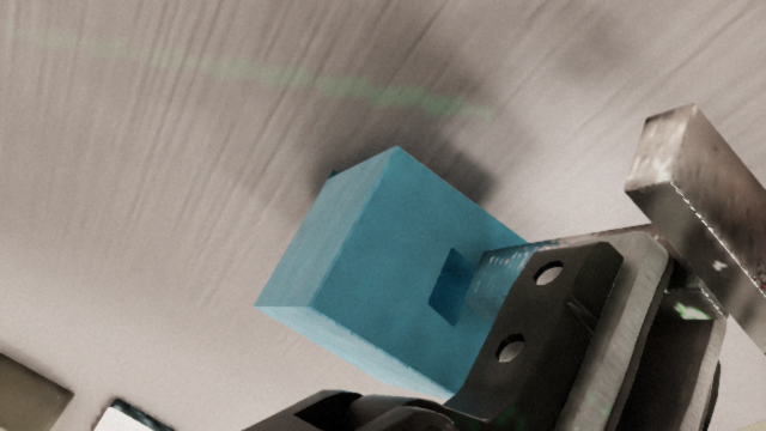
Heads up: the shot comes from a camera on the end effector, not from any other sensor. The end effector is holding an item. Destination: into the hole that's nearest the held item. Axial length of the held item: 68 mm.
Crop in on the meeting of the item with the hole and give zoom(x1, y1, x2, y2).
zoom(410, 220, 550, 360)
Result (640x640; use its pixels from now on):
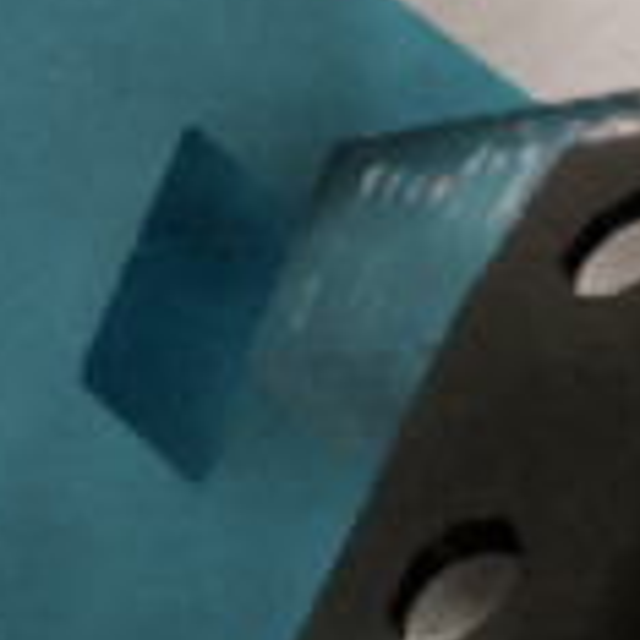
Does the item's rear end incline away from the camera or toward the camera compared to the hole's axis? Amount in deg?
Away, 4°
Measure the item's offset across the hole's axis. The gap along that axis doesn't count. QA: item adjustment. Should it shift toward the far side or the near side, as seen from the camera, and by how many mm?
Near side, 5.1 mm
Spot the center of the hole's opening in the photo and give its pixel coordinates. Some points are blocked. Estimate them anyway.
x=195, y=304
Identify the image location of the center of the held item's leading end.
x=334, y=301
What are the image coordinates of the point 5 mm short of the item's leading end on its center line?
x=398, y=296
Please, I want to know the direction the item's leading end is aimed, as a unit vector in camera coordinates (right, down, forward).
[-0.50, 0.14, 0.86]
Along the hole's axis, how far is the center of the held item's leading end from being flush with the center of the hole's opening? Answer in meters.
0.0051 m
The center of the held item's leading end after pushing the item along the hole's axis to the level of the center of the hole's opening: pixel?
x=278, y=303
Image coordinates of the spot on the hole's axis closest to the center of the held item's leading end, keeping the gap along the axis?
x=249, y=302
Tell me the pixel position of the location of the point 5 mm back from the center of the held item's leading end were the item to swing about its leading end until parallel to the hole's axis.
x=392, y=299
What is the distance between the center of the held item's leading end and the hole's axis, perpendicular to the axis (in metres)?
0.0051 m
